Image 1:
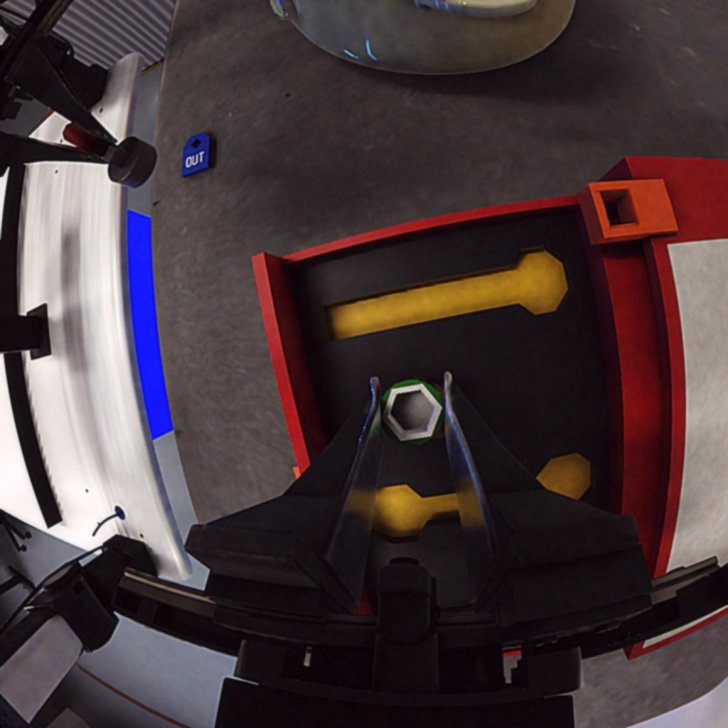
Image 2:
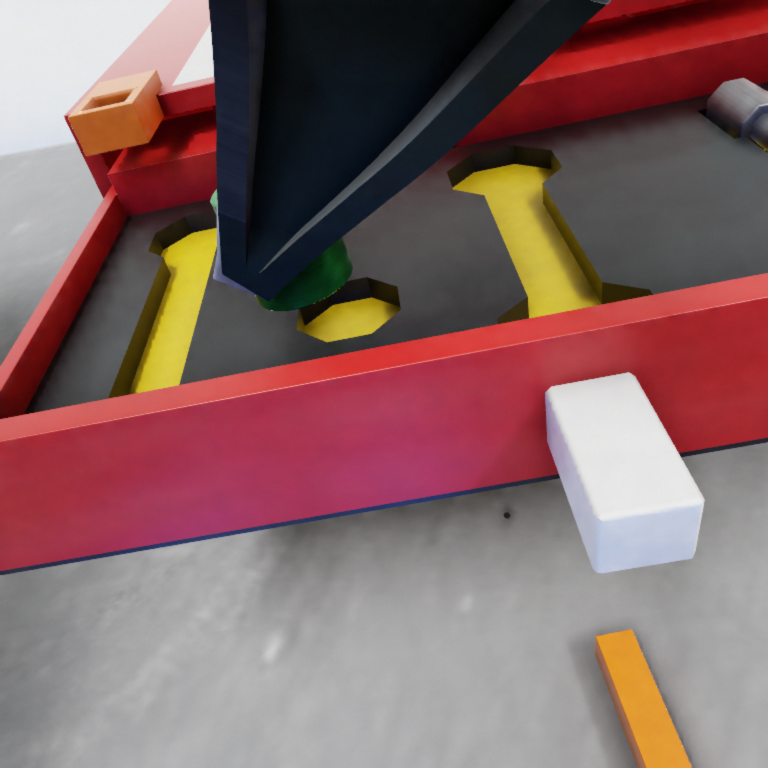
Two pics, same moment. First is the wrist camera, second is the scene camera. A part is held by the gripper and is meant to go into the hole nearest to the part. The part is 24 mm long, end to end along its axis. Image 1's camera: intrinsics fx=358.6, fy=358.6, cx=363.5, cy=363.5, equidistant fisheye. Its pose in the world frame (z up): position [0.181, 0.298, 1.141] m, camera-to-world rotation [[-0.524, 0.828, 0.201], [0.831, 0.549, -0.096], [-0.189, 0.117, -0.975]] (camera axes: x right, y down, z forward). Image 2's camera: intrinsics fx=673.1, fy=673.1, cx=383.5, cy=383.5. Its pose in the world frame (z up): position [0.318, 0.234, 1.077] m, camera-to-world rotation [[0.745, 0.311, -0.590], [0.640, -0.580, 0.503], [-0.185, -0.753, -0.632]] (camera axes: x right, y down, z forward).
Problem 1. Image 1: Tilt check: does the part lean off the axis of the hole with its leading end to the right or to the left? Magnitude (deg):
left, 1.5°

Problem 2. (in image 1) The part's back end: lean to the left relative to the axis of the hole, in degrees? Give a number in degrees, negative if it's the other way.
-1.5

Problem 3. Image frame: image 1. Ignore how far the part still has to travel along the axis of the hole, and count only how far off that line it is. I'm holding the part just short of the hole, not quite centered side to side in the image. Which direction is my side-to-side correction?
Rightward.

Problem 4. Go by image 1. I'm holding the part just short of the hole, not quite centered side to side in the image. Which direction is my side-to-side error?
Leftward.

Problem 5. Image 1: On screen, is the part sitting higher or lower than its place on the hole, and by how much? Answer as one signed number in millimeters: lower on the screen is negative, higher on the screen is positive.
+6 mm

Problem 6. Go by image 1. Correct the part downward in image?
Yes

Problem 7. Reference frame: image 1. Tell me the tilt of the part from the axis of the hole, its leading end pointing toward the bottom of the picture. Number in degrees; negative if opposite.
6.4

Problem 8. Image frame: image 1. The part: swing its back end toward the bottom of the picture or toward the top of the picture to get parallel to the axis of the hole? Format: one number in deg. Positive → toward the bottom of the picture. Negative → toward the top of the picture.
6.4
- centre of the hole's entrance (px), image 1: (428, 412)
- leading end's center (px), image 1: (413, 404)
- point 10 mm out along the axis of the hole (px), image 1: (428, 418)
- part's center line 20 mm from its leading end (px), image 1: (412, 411)
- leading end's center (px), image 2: (305, 282)
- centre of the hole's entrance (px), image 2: (348, 308)
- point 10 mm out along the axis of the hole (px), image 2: (338, 271)
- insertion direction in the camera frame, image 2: [0.19, 0.75, 0.63]
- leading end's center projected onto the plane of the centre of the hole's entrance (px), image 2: (318, 324)
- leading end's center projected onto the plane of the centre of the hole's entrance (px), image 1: (415, 398)

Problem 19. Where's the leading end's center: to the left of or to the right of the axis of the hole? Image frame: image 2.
left

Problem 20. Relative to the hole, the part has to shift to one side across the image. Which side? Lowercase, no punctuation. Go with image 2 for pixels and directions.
right
